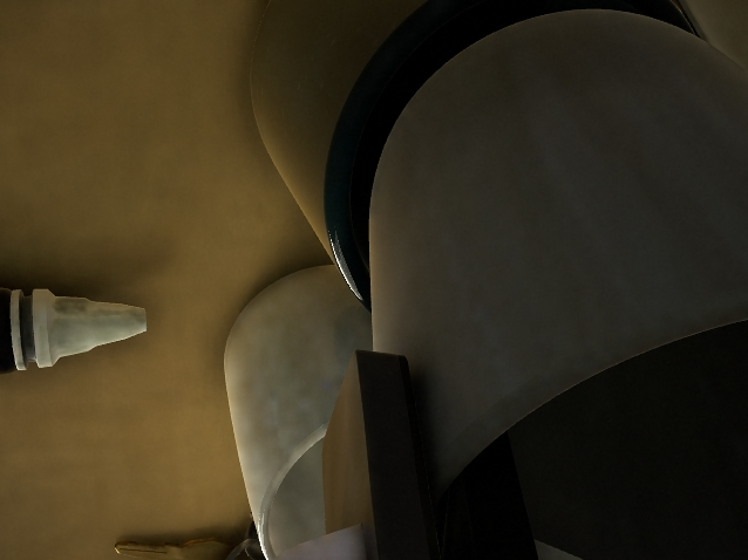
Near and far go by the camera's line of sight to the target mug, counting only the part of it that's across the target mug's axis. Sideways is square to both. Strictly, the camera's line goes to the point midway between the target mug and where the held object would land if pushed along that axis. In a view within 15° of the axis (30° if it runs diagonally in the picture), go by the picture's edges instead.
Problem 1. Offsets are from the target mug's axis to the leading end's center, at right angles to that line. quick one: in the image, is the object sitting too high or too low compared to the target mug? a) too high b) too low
a
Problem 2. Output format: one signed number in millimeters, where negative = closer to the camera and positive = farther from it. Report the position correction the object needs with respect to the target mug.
5.8
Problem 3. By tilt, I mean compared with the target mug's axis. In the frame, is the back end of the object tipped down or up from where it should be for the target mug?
down
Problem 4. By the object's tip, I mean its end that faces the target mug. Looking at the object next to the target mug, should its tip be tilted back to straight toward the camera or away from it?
Its tip should be tilted back toward the camera.
